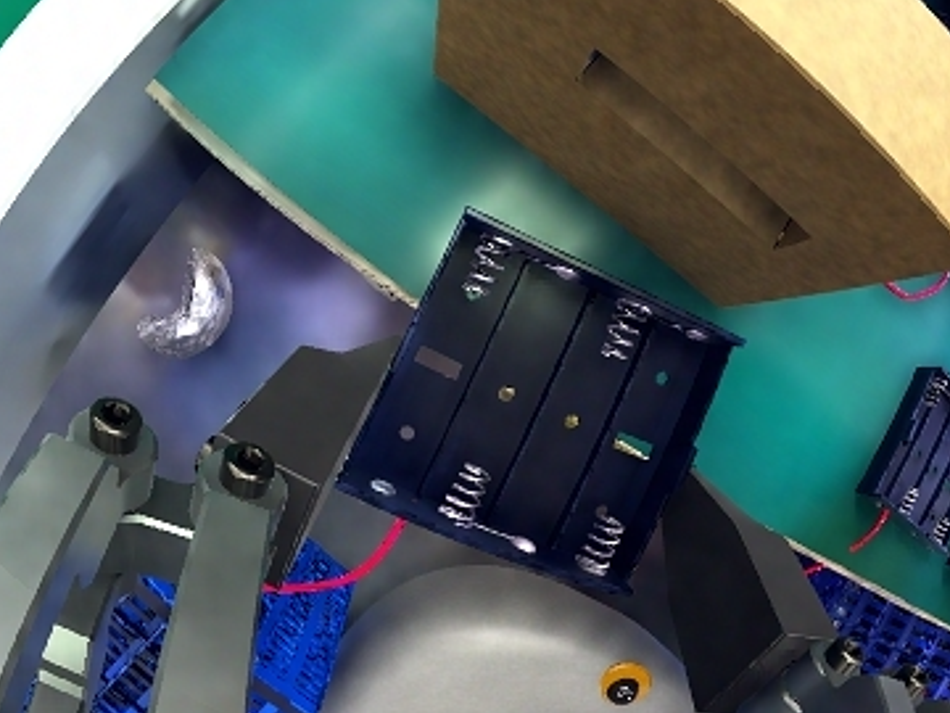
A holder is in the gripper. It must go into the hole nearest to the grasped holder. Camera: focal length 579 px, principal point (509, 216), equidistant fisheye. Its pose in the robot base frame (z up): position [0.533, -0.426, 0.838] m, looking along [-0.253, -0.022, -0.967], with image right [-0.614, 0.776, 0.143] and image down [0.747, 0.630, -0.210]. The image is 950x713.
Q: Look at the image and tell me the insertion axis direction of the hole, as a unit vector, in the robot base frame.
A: [-1.00, 0.00, 0.00]

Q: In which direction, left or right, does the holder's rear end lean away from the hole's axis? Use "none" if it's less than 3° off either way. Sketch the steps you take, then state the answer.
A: Leading end at (606, 277)
50 mm back along its center line: (502, 503)
If it were straight, that would be at (450, 476)
The difference has a component of 58.4 px right
At about 5.1 px/mm, that's 58.4 / 5.1 = 11.5 mm
Its rear end leans asin(11.5 / 50) = 13° that way, so its leading end points left
So: right

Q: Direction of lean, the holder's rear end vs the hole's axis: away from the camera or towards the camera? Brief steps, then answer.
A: If it were straight, the holder would be seen about 74° from end-on
It's seen about 79° from end-on
Its rear end leans 79 - 74 = 5° away from the camera, so its leading end points towards the camera
So: away

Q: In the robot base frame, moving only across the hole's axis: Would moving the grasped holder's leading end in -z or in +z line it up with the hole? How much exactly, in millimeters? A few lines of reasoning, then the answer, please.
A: Move right ≈ 0.4 mm, along [0.00, 0.98, 0.18]
Move away from the camera ≈ -0.4 mm, along [0.00, 0.18, -0.98]
z: 0.4 × 0.18 + -0.4 × -0.98 = 0.5 mm
So: +z, 0.5 mm

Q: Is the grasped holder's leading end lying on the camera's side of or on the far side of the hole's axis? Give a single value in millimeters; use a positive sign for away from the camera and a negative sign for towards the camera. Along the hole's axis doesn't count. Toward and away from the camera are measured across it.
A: +0.4
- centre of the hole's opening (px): (694, 155)
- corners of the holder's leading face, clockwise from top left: (468, 201), (749, 337), (713, 336), (463, 217)
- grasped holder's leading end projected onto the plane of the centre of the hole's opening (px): (692, 155)
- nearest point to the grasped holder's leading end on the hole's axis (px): (607, 278)
